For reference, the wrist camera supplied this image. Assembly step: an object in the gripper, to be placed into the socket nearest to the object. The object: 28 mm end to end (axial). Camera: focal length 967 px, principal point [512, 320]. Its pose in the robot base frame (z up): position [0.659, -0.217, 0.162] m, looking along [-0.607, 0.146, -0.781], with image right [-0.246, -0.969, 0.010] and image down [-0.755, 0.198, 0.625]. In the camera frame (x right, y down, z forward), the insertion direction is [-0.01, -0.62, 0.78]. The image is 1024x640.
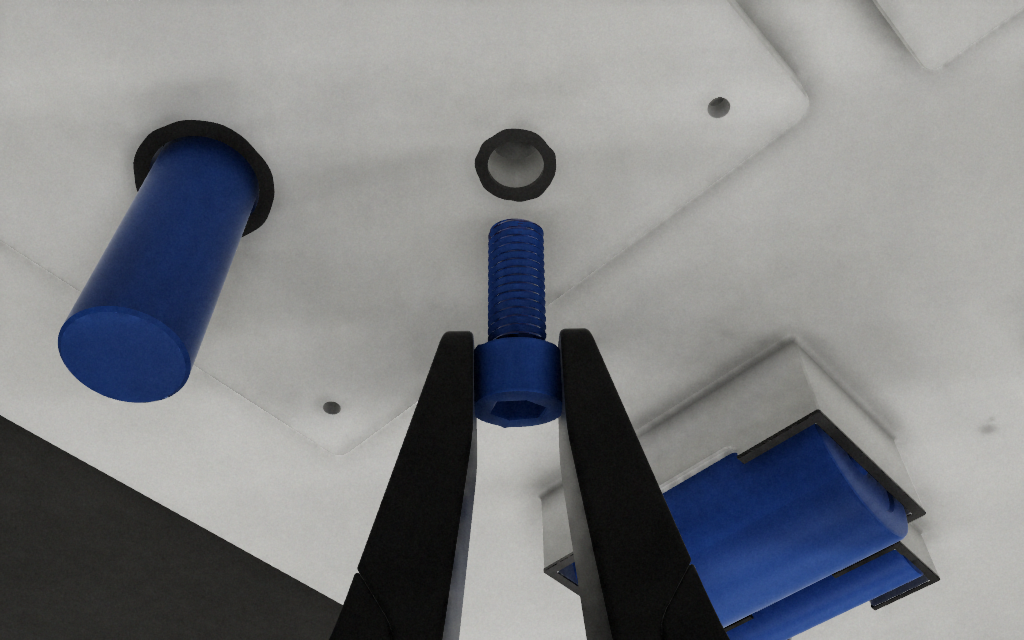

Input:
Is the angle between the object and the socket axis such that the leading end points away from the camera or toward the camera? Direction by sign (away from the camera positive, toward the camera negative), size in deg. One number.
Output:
-23.5

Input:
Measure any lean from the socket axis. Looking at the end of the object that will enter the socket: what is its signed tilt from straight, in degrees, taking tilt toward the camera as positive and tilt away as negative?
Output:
23.5°

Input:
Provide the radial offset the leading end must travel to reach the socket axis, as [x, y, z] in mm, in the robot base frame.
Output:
[2.4, -0.8, 0.0]

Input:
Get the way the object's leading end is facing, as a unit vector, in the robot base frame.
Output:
[0.39, -0.10, -0.92]

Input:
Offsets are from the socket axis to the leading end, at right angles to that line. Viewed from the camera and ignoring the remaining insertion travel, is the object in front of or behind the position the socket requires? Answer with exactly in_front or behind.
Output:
behind

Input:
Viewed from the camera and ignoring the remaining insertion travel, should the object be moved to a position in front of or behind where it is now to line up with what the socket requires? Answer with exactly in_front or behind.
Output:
in_front

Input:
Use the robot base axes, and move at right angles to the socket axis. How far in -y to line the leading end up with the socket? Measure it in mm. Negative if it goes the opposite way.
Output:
0.8

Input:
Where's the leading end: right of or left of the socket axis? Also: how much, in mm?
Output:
0.2 mm left
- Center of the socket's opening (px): [515, 166]
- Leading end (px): [515, 232]
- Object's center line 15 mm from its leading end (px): [517, 322]
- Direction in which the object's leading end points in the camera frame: [-0.01, -0.88, 0.47]
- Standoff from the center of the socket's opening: 14.8 mm
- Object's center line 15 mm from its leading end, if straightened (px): [517, 293]
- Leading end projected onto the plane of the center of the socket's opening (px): [514, 180]
